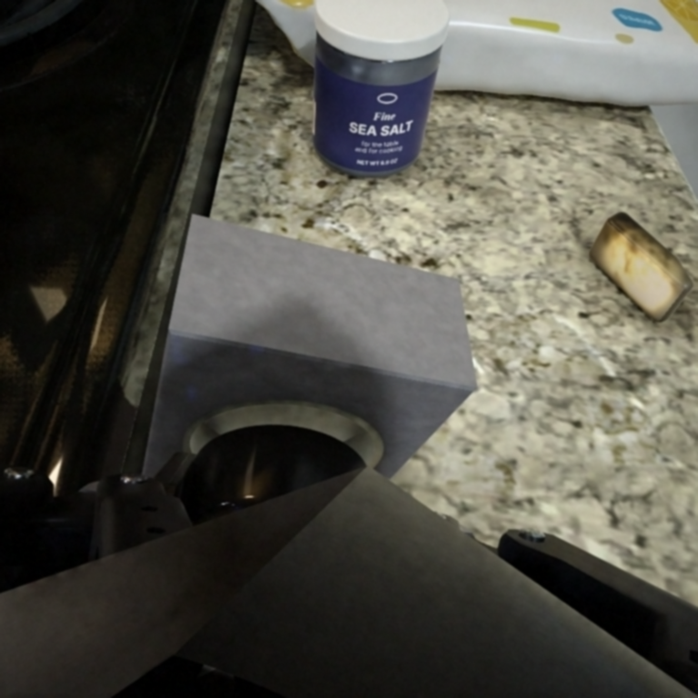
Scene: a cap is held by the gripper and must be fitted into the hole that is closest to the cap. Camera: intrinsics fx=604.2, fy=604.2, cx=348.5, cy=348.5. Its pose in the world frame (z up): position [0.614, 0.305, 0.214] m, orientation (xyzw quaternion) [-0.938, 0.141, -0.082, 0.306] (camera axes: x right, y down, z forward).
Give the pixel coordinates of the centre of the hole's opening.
(283, 451)
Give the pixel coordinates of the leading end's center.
(282, 477)
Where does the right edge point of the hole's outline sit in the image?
(374, 454)
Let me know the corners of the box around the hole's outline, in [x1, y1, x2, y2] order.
[190, 404, 374, 488]
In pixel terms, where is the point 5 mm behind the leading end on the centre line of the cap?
(280, 494)
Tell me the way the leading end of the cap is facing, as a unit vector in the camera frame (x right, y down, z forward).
[0.01, -0.70, 0.71]
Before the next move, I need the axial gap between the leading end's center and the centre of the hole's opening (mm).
9
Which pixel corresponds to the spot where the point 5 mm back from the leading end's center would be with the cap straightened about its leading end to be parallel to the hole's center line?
(281, 495)
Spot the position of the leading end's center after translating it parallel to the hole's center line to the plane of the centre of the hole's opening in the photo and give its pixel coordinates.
(283, 446)
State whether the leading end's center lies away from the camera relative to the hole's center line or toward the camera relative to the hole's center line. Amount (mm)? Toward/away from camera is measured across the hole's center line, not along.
3 mm toward
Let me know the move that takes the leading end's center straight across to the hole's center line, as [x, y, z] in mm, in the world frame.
[-0.1, 0.0, -3.0]
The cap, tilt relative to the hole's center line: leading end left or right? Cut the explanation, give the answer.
right
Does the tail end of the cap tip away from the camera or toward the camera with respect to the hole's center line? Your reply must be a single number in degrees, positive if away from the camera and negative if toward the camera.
-9
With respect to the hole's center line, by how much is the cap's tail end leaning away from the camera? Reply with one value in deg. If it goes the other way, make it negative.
-9
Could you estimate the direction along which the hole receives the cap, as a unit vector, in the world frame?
[0.30, 0.95, 0.00]
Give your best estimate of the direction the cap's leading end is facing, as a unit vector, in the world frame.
[0.33, 0.93, -0.15]
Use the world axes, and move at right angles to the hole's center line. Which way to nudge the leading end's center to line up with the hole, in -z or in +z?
-z
